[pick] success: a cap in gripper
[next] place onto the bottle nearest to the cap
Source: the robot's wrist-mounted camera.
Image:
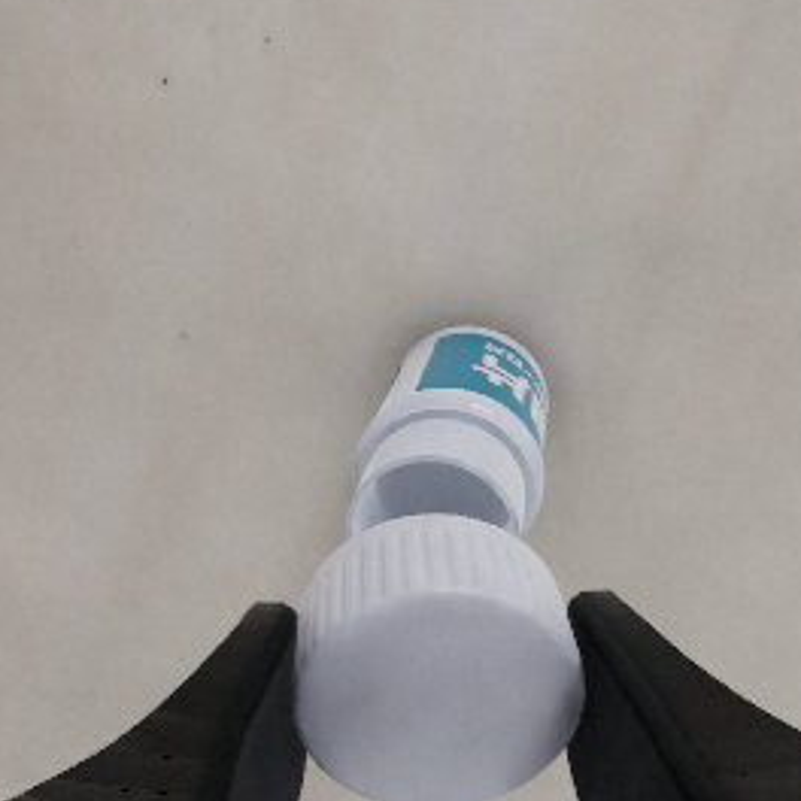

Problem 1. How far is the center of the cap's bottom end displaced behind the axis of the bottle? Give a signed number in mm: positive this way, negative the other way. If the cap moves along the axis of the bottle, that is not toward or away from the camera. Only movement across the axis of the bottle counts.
-7.5

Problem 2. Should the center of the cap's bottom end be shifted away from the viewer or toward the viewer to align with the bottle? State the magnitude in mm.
Away, 7.5 mm

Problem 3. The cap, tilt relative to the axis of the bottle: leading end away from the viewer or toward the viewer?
Away

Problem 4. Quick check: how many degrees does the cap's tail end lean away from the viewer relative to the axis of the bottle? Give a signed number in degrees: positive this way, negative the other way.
-3

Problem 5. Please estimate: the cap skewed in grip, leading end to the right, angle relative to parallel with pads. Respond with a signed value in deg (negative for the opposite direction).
-2

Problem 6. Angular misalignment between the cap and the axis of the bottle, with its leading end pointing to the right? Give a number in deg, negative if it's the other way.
-11

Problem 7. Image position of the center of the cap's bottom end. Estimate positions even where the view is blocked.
[430, 628]

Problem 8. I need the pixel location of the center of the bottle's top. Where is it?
[432, 535]

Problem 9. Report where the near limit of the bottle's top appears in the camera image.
[452, 457]

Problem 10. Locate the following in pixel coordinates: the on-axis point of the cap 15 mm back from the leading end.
[438, 697]

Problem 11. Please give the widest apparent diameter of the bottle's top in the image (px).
177 px

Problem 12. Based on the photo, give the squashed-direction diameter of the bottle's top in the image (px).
152 px

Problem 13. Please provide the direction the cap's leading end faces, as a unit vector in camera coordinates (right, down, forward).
[-0.05, -0.34, 0.94]

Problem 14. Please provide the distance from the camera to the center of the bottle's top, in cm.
16.1 cm

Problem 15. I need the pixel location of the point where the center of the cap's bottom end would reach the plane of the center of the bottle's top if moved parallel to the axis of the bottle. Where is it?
[460, 503]
